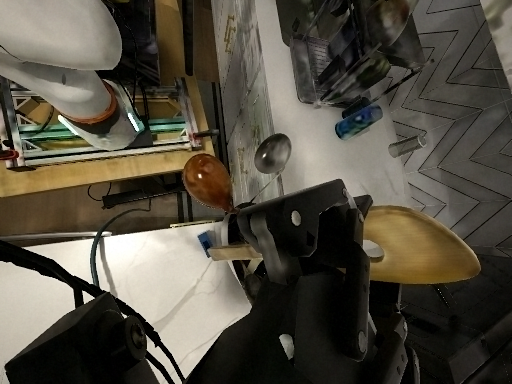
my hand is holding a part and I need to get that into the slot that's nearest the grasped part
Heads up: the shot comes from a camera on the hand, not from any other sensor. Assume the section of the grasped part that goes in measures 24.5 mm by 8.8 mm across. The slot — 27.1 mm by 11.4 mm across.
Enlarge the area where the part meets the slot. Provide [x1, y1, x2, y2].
[160, 200, 260, 300]
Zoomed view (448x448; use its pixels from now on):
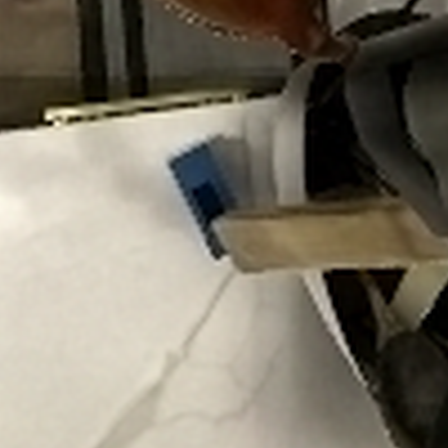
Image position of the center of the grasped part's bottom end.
[231, 241]
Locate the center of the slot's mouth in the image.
[212, 207]
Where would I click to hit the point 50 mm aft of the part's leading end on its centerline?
[295, 236]
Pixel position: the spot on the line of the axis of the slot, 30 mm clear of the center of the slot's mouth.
[216, 215]
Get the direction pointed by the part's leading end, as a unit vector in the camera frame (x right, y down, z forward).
[-0.64, 0.29, 0.71]
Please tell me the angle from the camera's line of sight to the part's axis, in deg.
26°
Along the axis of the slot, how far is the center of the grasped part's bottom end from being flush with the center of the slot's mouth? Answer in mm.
Unclear when looking along the axis: probably 84 to 129 mm. A look from the side would settle it.
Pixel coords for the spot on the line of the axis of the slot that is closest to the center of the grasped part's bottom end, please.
[231, 241]
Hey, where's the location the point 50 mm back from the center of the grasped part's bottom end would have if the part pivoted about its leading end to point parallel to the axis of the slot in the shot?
[245, 265]
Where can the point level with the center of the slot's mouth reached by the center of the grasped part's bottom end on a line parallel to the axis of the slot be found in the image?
[212, 208]
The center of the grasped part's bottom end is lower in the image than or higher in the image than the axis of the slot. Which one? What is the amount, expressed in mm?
Unclear from this view: somewhere between 2.0 mm higher and 8.0 mm lower. A closer look or another angle would help.
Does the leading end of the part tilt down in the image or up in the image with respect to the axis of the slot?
down
